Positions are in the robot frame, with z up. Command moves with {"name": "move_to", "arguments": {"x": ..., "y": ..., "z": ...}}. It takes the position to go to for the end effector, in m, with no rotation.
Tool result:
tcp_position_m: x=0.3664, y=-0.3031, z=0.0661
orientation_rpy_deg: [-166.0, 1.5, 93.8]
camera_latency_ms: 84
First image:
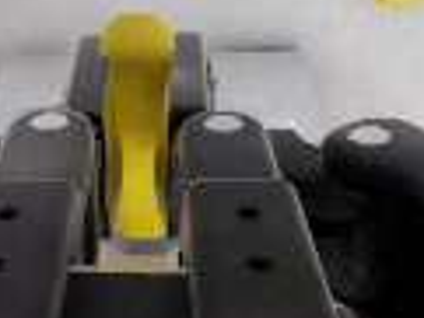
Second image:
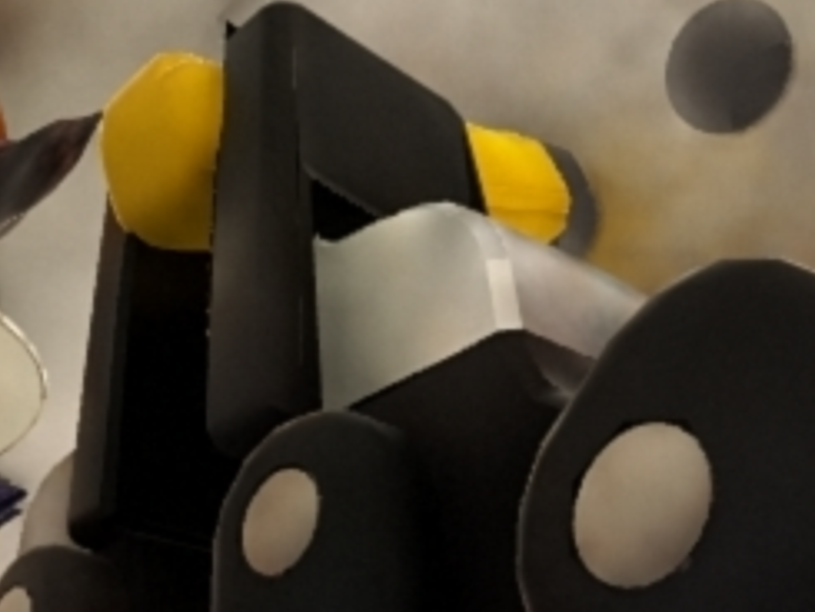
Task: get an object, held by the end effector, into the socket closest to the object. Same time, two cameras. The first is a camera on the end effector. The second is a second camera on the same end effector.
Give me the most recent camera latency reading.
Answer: 84 ms
